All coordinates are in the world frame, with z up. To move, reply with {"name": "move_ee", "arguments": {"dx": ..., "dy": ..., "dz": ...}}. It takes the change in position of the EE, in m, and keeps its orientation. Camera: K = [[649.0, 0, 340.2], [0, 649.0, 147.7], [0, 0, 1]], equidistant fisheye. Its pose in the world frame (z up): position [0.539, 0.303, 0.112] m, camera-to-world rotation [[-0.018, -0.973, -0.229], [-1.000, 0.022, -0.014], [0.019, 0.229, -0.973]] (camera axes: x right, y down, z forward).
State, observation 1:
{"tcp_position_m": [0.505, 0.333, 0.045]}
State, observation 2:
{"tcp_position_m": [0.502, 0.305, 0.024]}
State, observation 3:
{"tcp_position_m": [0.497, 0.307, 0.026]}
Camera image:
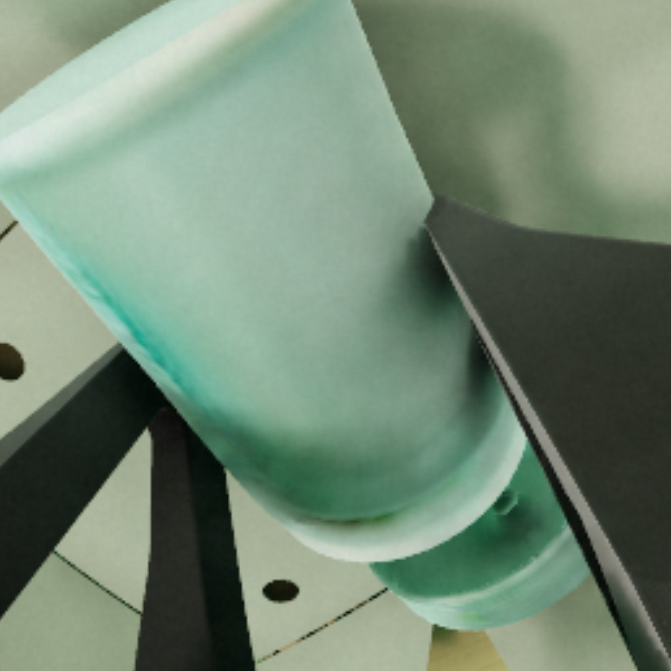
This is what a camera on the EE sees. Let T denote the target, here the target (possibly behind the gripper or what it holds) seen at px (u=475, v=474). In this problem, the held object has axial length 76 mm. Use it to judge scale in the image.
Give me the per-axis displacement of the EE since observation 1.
[-0.008, -0.026, -0.019]
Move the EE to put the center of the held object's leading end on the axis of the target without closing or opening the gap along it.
{"name": "move_ee", "arguments": {"dx": 0.004, "dy": -0.005, "dz": 0.002}}
